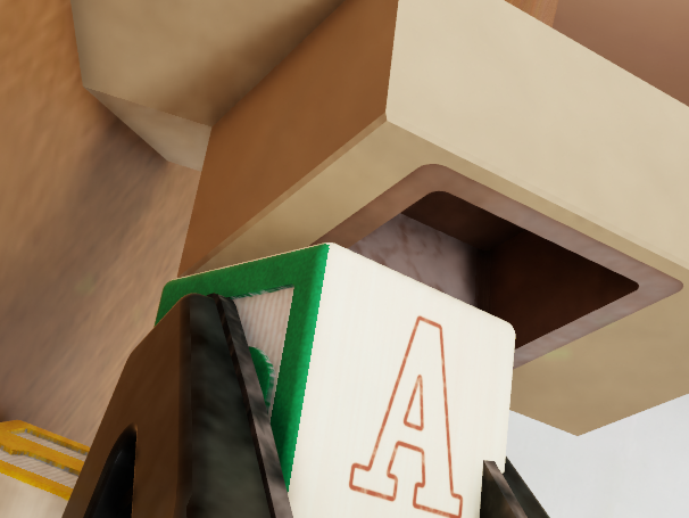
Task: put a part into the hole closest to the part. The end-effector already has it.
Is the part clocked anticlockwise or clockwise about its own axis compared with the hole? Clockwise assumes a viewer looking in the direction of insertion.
clockwise
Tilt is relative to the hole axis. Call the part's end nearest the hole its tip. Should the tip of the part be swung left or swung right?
It should be swung left.
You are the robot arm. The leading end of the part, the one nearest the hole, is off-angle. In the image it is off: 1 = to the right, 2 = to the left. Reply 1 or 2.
1
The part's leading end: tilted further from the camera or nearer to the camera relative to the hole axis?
nearer
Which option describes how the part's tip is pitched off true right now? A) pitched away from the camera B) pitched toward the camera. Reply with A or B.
B
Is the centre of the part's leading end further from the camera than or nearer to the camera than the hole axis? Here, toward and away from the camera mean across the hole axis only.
nearer
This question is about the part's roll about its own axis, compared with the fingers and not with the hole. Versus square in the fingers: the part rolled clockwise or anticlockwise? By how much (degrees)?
clockwise, 9°
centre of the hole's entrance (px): (462, 287)
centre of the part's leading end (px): (339, 300)
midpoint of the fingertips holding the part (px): (296, 363)
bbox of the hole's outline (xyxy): [289, 187, 645, 365]
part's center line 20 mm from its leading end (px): (311, 478)
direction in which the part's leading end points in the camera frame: [0.13, -0.87, 0.47]
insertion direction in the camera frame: [0.09, -0.78, 0.62]
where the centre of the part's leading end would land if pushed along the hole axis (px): (346, 245)
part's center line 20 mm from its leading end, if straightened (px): (317, 470)
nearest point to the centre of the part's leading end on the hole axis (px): (459, 340)
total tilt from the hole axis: 11°
